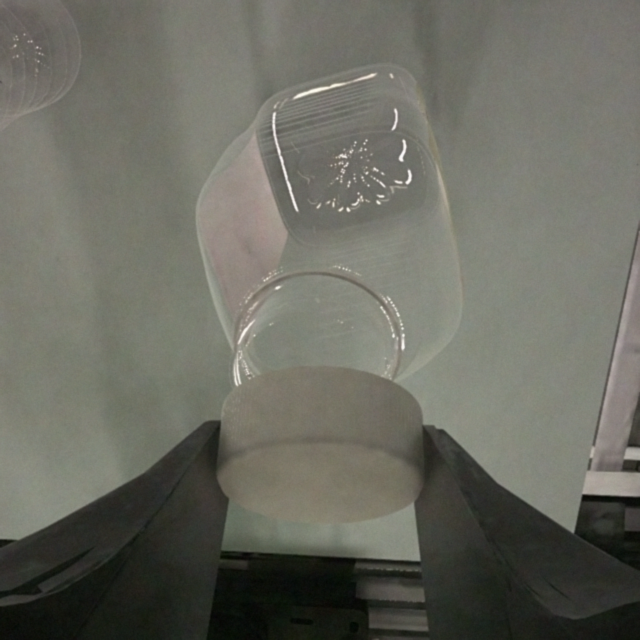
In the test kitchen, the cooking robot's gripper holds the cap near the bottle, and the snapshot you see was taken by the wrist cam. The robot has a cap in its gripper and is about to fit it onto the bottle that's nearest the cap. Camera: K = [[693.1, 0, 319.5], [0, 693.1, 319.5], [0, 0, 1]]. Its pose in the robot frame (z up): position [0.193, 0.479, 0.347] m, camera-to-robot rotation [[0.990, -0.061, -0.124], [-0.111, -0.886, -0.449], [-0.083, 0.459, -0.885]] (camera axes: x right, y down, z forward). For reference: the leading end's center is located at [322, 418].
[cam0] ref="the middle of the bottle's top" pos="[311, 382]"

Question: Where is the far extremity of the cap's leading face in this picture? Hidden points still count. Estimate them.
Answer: [310, 460]
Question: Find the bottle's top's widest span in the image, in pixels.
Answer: 159
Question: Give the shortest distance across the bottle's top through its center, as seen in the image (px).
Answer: 133
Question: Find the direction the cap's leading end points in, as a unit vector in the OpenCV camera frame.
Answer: [0.03, -0.81, 0.59]
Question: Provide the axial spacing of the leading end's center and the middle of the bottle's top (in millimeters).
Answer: 13.7
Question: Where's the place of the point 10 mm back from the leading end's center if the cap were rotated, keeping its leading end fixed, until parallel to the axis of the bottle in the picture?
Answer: [318, 447]
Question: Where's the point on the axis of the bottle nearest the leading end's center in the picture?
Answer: [305, 416]
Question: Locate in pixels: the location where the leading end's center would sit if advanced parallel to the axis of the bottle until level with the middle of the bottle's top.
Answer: [326, 384]
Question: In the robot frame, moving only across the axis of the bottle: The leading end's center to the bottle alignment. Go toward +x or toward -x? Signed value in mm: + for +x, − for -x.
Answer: -3.6
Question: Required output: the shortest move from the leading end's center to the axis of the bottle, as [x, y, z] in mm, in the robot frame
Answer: [-3.6, 0.8, 0.0]
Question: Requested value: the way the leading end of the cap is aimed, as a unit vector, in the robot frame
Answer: [0.01, 0.45, -0.90]
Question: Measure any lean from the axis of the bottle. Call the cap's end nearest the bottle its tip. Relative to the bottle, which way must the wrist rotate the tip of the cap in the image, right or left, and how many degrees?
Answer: Right, 6 degrees
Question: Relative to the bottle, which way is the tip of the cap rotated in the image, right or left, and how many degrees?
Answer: Left, 6 degrees
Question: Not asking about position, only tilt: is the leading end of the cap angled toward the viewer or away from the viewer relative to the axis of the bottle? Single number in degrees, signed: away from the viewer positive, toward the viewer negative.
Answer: -26
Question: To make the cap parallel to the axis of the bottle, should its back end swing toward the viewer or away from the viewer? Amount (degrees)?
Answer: 26° toward
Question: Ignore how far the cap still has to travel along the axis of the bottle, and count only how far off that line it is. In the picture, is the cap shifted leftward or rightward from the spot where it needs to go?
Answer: It's shifted rightward.
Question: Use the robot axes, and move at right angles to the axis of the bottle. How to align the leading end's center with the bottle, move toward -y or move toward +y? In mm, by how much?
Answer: 0.8 mm +y
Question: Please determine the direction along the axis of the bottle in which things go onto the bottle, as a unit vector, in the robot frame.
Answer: [0.00, 0.00, -1.00]
